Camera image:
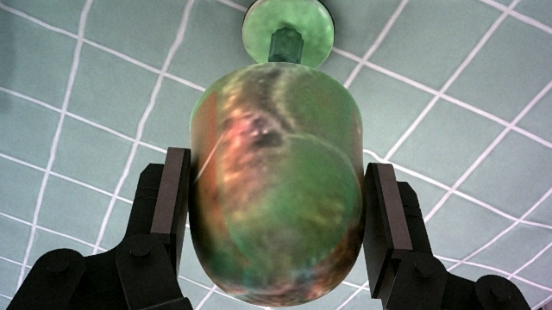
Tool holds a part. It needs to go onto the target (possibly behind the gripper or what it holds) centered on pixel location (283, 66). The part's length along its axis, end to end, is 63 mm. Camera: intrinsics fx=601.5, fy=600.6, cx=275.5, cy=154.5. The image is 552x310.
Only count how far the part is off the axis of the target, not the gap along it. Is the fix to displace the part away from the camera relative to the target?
No
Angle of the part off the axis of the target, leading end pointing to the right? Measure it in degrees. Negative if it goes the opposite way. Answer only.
-5.4
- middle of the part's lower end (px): (276, 131)
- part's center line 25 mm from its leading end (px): (276, 182)
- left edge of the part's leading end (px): (189, 125)
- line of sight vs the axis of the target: 33.4°
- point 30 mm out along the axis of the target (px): (277, 113)
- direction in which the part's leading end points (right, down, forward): [0.00, -0.68, 0.73]
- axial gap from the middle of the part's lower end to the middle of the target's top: 36 mm
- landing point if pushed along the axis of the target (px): (284, 74)
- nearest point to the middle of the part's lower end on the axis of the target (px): (275, 124)
